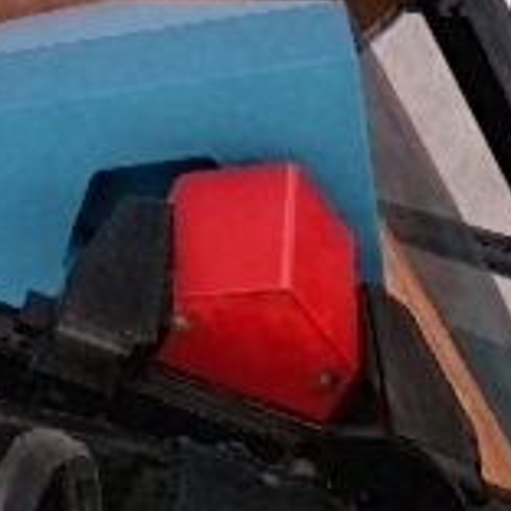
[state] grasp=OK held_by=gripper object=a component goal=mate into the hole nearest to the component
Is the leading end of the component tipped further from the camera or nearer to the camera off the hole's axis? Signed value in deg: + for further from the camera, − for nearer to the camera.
-6
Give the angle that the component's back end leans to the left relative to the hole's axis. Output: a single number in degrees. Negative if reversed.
2
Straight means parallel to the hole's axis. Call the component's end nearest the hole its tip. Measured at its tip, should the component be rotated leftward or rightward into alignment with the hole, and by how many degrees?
Leftward, 2°
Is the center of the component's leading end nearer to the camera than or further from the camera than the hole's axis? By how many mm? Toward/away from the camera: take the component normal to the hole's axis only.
5.6 mm nearer
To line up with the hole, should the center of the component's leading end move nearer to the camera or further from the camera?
Further
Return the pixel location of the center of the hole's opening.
(168, 250)
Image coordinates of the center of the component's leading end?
(249, 246)
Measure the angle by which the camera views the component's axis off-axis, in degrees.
36
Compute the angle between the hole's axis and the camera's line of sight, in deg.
31
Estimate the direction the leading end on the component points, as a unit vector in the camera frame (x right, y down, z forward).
[0.11, -0.48, 0.87]
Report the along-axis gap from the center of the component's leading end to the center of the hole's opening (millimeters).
4.8
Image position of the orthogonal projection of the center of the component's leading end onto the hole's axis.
(166, 261)
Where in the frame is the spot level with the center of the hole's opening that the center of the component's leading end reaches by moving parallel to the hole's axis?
(250, 235)
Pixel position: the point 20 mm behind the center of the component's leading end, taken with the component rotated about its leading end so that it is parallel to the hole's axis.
(248, 300)
